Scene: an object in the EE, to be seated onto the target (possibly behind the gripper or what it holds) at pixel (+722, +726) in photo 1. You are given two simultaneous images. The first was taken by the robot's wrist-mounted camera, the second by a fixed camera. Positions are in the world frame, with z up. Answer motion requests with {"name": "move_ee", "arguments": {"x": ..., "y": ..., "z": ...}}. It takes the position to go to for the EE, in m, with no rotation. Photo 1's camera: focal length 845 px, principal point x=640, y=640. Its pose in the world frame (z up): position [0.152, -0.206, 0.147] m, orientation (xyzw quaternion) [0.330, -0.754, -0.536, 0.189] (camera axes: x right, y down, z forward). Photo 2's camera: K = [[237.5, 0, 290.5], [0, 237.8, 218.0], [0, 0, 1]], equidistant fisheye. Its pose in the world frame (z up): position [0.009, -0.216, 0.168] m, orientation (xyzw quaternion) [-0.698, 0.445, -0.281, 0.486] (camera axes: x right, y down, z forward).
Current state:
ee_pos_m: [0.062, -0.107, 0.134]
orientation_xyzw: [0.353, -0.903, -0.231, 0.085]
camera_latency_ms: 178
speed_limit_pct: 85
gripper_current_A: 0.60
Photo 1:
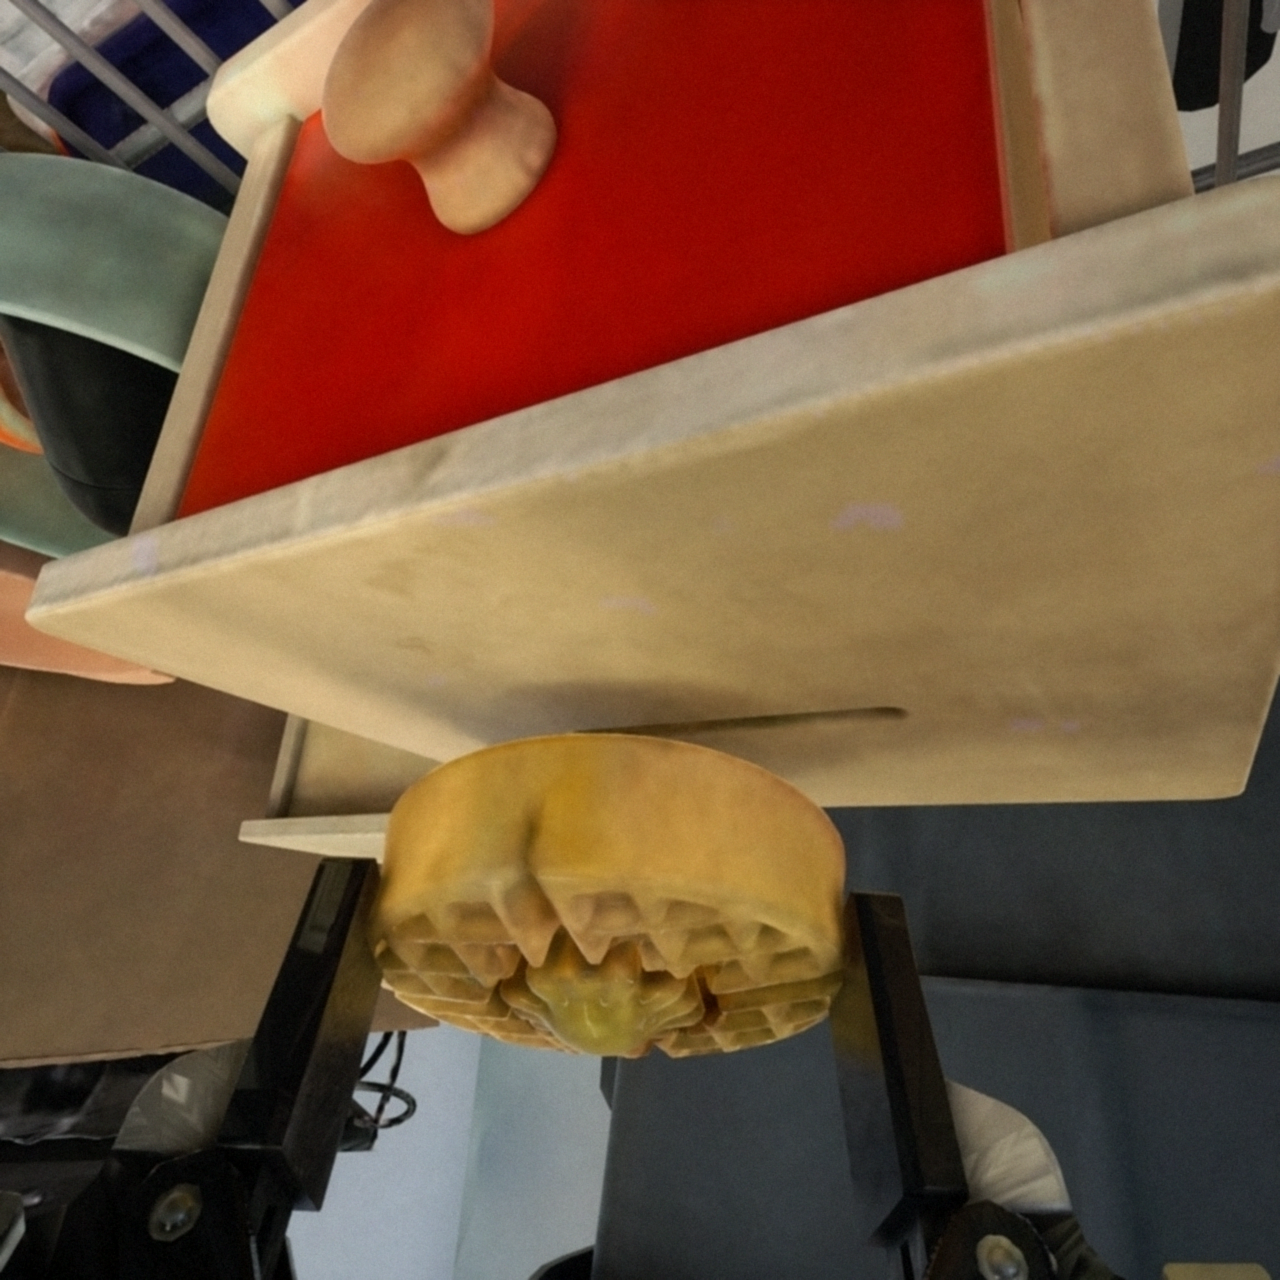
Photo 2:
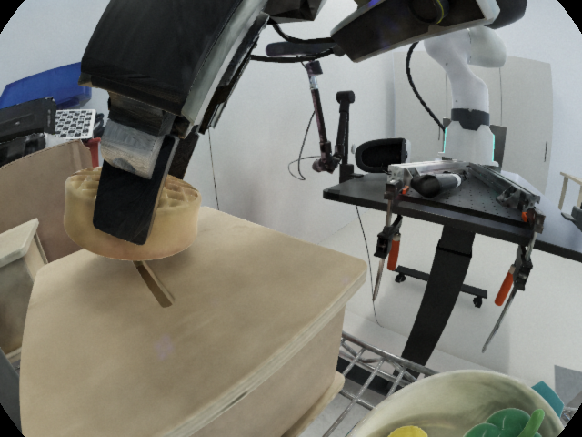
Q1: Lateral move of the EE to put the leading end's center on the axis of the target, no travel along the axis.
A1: {"name": "move_ee", "arguments": {"x": 0.056, "y": -0.124, "z": 0.134}}

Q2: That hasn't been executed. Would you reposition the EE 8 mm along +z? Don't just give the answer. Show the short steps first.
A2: Now at [0.062, -0.107, 0.134]
Move by [0.000, 0.000, 0.008]
x: 0.062 + 0.000 = 0.062
y: -0.107 + 0.000 = -0.107
z: 0.134 + 0.008 = 0.142
So: {"name": "move_ee", "arguments": {"x": 0.062, "y": -0.107, "z": 0.142}}

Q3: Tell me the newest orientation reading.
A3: [0.353, -0.903, -0.231, 0.085]
